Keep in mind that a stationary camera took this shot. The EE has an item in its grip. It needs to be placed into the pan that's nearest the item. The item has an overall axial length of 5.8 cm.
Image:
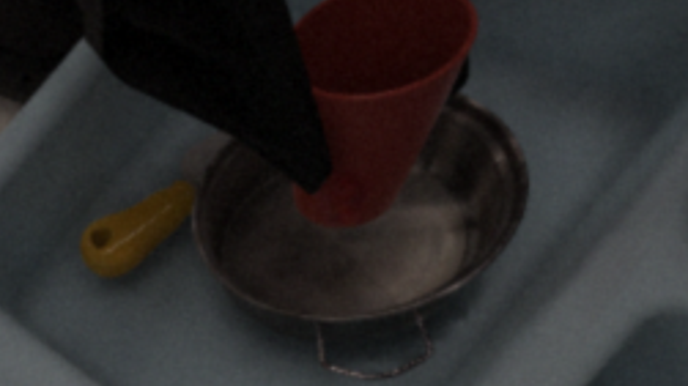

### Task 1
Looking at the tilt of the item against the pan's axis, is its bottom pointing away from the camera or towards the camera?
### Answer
Towards
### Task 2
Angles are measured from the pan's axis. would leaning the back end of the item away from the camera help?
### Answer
no
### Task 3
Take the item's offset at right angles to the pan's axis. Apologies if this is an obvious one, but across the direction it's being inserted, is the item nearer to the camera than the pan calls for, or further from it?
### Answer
nearer
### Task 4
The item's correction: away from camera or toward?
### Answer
Away from the camera.
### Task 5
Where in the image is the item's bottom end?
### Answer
(343, 192)
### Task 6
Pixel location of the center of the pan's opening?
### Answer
(340, 193)
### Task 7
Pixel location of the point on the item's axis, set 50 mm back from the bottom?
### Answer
(369, 64)
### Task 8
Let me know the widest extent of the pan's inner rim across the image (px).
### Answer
324 px
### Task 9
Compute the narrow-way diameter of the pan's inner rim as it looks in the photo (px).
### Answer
226 px
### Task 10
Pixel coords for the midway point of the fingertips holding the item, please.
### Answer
(391, 136)
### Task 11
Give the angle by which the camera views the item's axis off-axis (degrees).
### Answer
40°
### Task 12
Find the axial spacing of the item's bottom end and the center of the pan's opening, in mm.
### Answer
3 mm
